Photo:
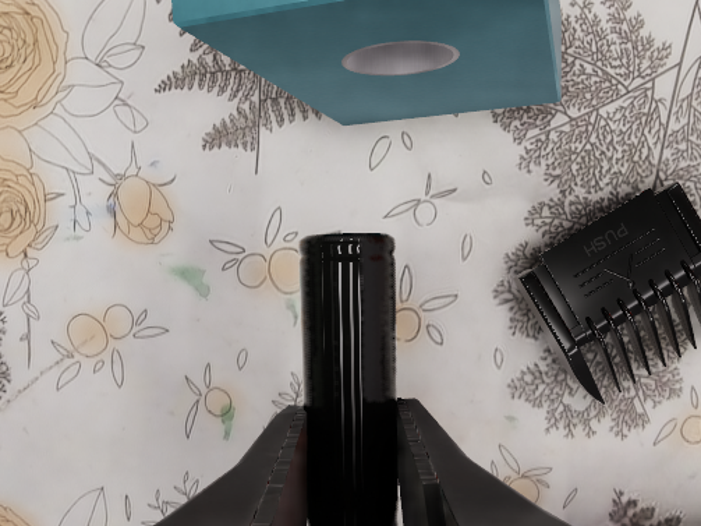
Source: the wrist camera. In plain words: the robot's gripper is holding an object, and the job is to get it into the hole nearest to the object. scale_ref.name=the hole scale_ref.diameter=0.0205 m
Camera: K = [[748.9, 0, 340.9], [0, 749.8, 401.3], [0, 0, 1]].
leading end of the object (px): (346, 235)
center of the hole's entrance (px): (400, 59)
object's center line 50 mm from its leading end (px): (352, 492)
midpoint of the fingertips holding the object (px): (350, 395)
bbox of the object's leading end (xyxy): [298, 232, 395, 238]
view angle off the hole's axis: 75°
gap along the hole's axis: 33.4 mm
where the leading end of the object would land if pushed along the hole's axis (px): (338, 47)
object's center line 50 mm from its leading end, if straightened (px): (357, 492)
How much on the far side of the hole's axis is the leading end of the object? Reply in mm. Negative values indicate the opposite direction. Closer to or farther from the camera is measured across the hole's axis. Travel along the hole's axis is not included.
-10.2
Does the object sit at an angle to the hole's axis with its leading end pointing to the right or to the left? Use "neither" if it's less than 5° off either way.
neither
